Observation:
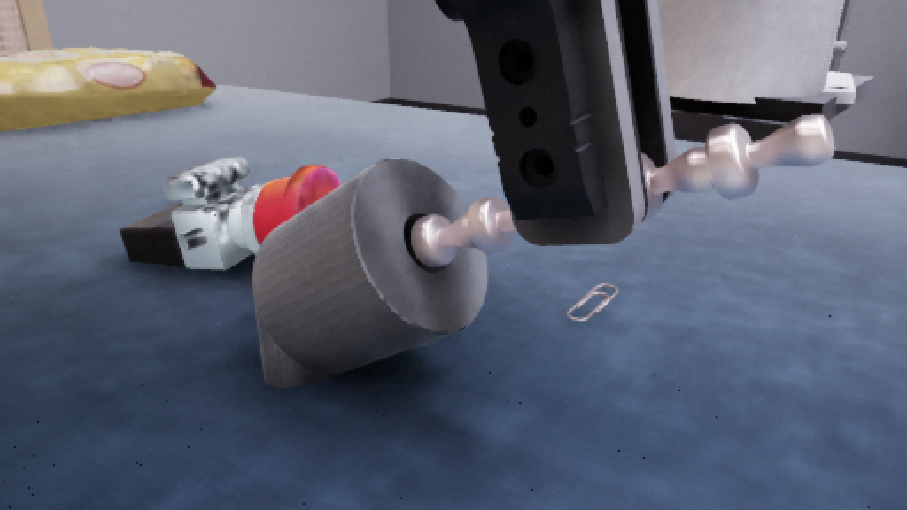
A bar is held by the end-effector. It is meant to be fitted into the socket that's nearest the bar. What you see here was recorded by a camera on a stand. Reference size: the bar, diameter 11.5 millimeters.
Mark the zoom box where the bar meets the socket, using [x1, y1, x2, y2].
[360, 100, 570, 310]
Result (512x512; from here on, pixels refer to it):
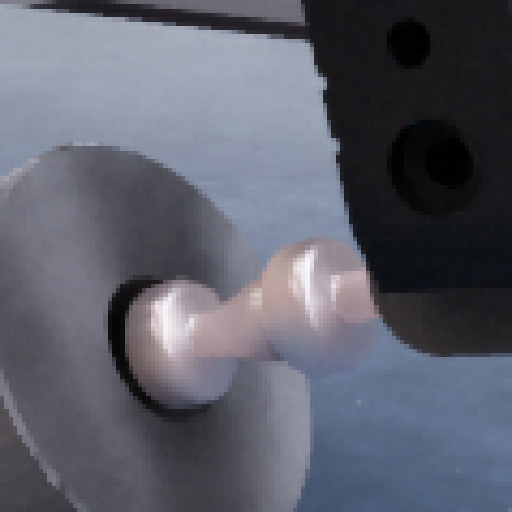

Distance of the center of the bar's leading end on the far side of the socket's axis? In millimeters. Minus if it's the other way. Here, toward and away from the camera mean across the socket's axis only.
-2.7

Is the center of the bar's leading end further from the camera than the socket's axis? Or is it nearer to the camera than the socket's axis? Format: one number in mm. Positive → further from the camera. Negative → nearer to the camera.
-2.7

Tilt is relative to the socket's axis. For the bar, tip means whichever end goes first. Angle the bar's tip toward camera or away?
toward

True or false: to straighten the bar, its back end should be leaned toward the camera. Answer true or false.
false

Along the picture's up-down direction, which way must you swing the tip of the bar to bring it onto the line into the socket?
Downward

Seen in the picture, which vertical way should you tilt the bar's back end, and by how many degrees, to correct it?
Up, 9°
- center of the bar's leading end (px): x=164, y=348
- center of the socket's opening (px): x=164, y=349
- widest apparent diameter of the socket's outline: 155 px
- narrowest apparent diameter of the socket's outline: 98 px
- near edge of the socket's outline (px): x=118, y=372
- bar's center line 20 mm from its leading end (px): x=339, y=302
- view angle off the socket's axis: 51°
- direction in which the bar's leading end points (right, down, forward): [-0.75, 0.18, 0.64]
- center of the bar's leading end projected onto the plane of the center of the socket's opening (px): x=147, y=357
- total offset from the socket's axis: 2.7 mm
